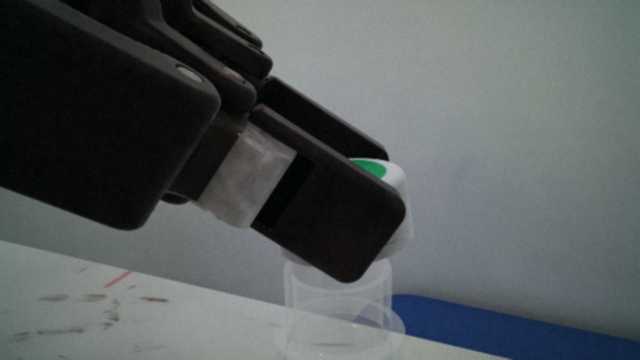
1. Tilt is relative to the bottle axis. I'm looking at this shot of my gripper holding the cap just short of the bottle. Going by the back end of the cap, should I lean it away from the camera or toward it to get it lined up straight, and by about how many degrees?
Toward the camera, 2°
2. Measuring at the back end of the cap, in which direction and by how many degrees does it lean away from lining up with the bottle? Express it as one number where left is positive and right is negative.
+6°
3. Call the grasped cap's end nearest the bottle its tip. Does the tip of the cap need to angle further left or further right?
Further left
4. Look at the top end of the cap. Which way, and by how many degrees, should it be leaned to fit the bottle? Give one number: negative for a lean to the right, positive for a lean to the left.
-6°
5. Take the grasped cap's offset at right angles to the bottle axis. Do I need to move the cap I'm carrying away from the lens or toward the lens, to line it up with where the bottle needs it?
I need to move it toward the lens.
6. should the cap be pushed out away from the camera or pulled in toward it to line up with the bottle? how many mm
pulled in toward the camera, 6.2 mm
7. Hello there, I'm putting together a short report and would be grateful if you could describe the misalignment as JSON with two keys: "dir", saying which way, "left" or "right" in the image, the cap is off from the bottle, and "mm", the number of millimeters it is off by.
{"dir": "right", "mm": 2.0}
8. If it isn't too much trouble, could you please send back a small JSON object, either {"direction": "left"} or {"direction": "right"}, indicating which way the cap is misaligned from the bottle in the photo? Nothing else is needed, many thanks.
{"direction": "right"}
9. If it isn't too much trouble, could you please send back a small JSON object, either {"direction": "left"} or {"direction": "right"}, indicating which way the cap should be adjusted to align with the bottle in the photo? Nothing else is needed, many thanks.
{"direction": "left"}
